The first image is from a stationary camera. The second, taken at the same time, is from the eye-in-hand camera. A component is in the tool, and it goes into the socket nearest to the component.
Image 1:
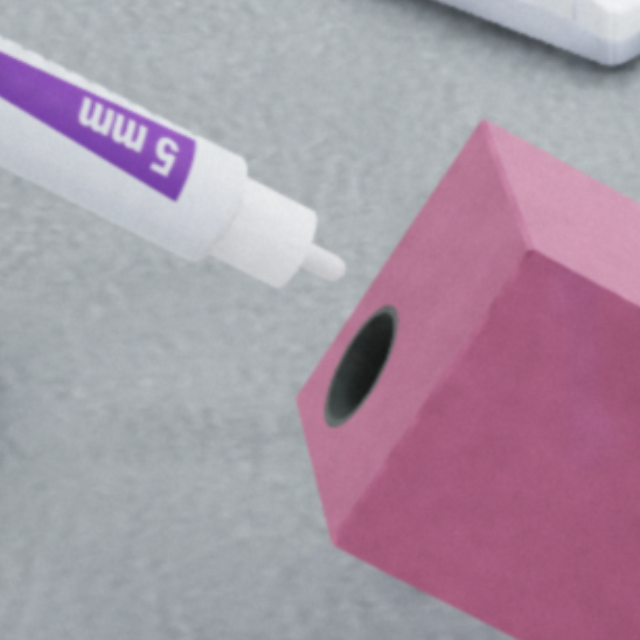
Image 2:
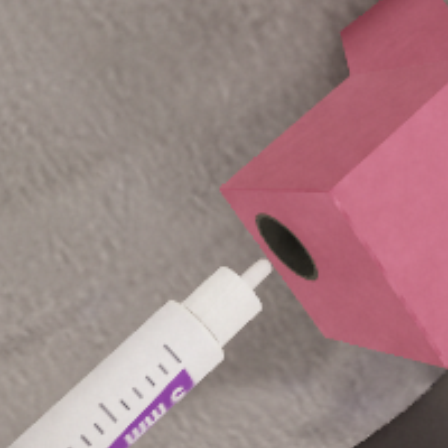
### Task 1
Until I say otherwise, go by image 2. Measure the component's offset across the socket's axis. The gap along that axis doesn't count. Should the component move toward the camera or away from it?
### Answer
away

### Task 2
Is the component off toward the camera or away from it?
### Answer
toward

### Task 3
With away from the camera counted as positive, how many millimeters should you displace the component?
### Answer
9.8 mm
